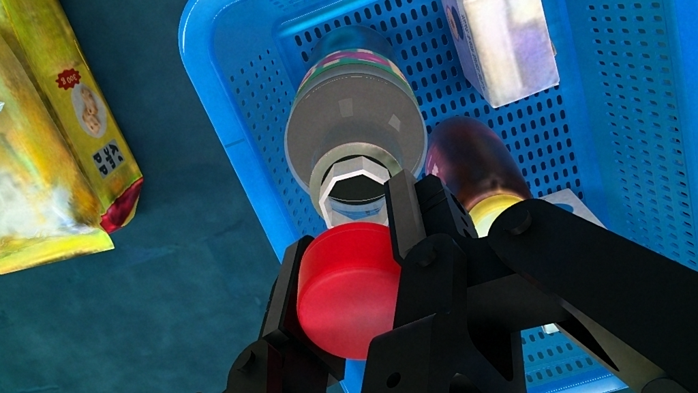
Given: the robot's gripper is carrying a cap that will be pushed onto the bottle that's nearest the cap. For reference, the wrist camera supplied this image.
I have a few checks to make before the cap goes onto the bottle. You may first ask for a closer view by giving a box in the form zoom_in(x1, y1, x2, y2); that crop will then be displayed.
zoom_in(250, 70, 550, 370)
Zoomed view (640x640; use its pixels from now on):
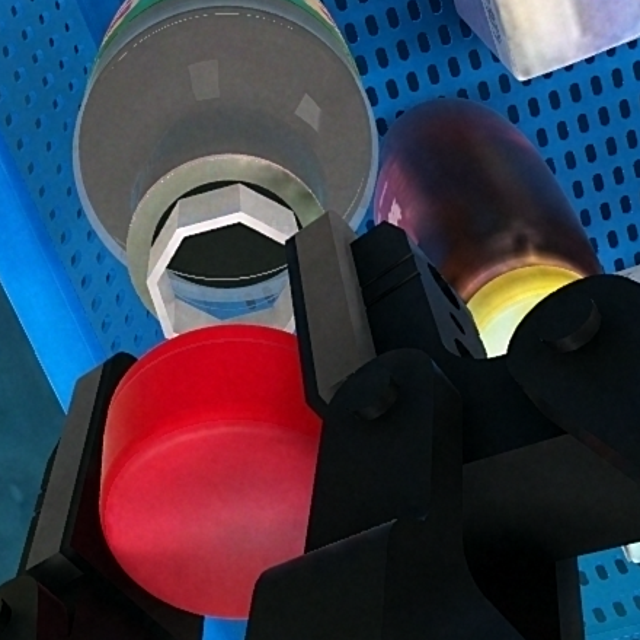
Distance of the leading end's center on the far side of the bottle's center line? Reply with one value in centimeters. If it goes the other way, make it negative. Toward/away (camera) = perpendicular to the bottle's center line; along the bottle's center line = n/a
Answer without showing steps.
-0.15
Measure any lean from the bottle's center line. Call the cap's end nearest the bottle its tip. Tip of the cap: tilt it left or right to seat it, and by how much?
Left by 2°
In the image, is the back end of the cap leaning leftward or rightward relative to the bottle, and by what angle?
Leftward, 2°
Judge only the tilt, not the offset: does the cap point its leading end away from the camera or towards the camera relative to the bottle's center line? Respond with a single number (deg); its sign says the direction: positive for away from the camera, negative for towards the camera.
-6
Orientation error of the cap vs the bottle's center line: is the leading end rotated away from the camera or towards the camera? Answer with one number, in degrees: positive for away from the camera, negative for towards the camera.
-6
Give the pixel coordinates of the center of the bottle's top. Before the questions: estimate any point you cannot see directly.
(230, 290)
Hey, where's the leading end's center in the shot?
(238, 433)
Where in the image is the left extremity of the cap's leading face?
(107, 435)
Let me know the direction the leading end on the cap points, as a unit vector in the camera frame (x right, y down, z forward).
[0.03, -0.51, 0.86]
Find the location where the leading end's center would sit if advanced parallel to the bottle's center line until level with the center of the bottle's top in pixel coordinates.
(232, 281)
